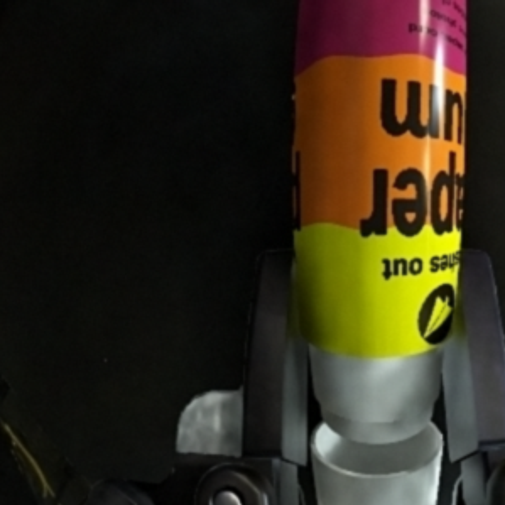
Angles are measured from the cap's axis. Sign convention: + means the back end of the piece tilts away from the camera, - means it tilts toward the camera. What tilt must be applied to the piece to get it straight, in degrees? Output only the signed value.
+6.2
